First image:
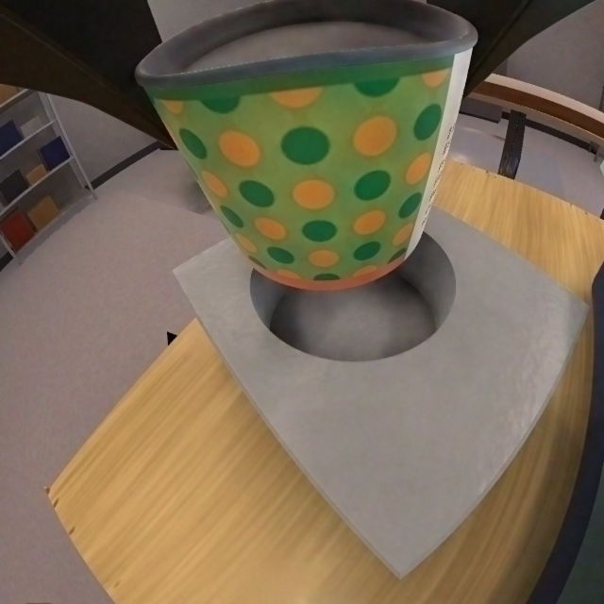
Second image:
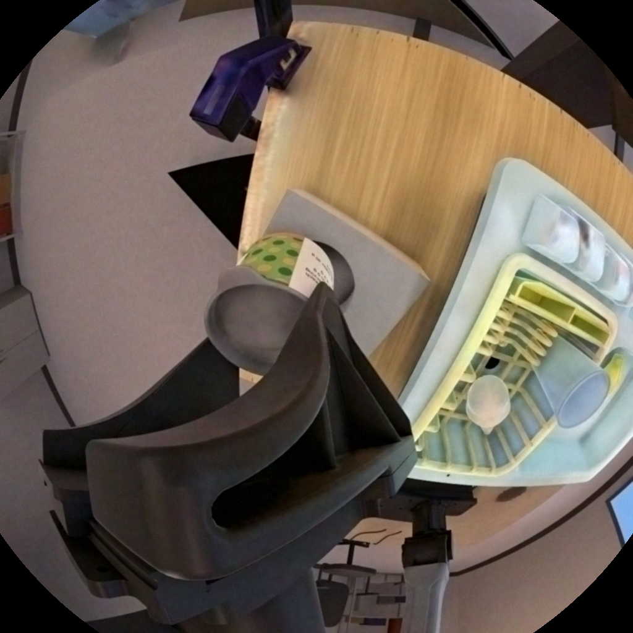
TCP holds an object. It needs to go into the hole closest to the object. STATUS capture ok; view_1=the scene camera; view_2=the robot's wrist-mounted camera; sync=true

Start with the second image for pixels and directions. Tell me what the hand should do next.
Tilt the object's back end 5° left and 14° up in the image, pivoting on its leading end. Move the object 11 mm right and 11 mm down in the image. Then guide it straight in.
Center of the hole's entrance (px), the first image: (352, 268)
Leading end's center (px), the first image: (326, 202)
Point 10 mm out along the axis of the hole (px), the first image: (352, 242)
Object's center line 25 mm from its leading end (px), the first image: (317, 135)
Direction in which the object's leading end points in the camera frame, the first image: [0.14, 0.41, 0.90]
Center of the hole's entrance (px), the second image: (308, 285)
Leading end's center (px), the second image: (286, 276)
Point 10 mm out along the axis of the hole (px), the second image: (305, 290)
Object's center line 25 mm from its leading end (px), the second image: (278, 299)
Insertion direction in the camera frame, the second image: [0.19, -0.42, 0.89]
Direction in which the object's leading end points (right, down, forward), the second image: [0.10, -0.64, 0.76]
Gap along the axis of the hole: 15 mm
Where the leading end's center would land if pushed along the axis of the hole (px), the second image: (293, 269)
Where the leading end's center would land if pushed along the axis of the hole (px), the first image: (329, 240)
